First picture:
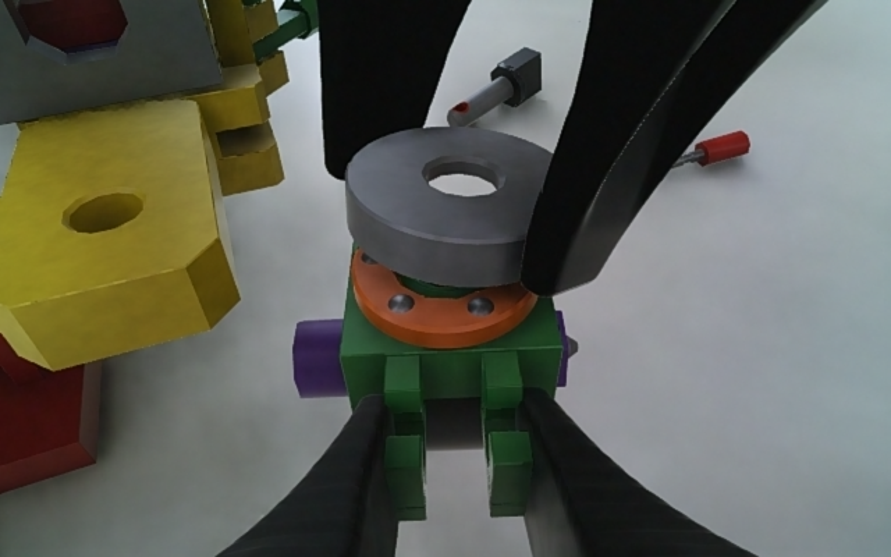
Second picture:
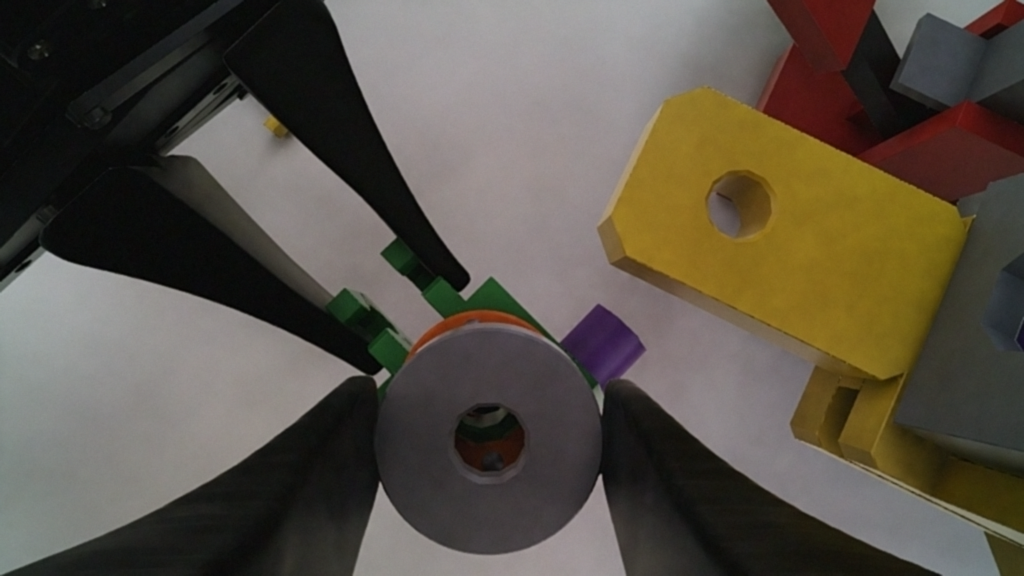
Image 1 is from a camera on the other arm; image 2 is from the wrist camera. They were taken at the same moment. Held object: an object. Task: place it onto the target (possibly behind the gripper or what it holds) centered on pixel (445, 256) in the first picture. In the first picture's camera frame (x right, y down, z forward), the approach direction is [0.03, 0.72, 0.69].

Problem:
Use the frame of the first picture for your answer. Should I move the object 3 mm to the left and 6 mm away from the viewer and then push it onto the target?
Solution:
No. That move goes the wrong way. Tilt the object's tail end 6° to the left and 6° toward the viewer, pivoting on its leading end. Shift the object 3 mm to the left and 6 mm toward the viewer. Then guide it straight on.
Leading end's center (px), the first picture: (459, 218)
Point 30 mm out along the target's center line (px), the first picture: (439, 127)
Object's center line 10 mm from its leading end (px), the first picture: (463, 176)
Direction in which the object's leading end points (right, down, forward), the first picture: [-0.06, 0.79, 0.61]
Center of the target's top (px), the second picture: (482, 395)
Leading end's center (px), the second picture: (490, 427)
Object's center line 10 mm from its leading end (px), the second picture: (489, 442)
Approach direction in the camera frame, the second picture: [-0.02, 0.09, 1.00]
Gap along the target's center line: 5 mm
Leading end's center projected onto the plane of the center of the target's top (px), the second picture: (490, 424)
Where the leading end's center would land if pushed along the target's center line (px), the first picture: (460, 237)
